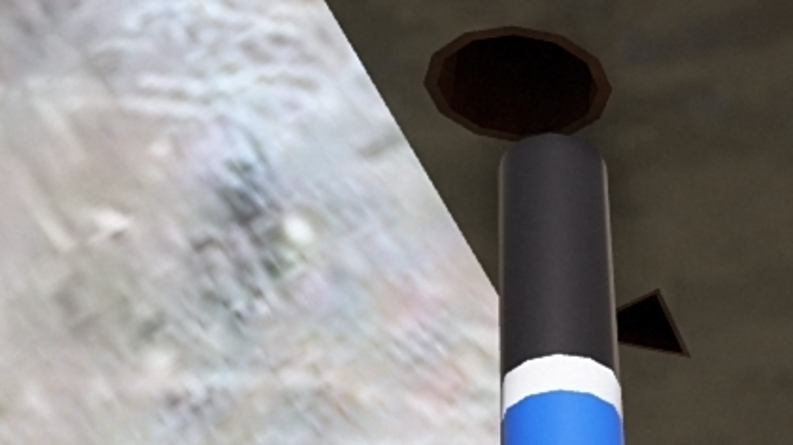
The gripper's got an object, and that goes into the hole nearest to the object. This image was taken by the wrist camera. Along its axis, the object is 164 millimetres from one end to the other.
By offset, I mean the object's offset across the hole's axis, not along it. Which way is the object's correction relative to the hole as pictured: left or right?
Left
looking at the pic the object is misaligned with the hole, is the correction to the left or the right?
to the left
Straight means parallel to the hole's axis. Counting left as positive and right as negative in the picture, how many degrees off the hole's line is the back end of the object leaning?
-5.0°
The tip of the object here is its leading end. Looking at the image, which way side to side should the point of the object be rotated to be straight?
Right
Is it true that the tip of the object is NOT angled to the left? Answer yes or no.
no
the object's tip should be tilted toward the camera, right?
yes
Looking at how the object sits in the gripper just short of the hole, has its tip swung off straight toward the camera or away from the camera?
Its tip has swung 5.8° away from the camera.
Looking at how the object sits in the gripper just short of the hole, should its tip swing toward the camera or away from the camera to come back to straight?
Its tip should swing 5.8° toward the camera.
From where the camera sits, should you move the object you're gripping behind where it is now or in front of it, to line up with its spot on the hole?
In front
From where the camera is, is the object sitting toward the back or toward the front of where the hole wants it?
back
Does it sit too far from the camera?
Yes.
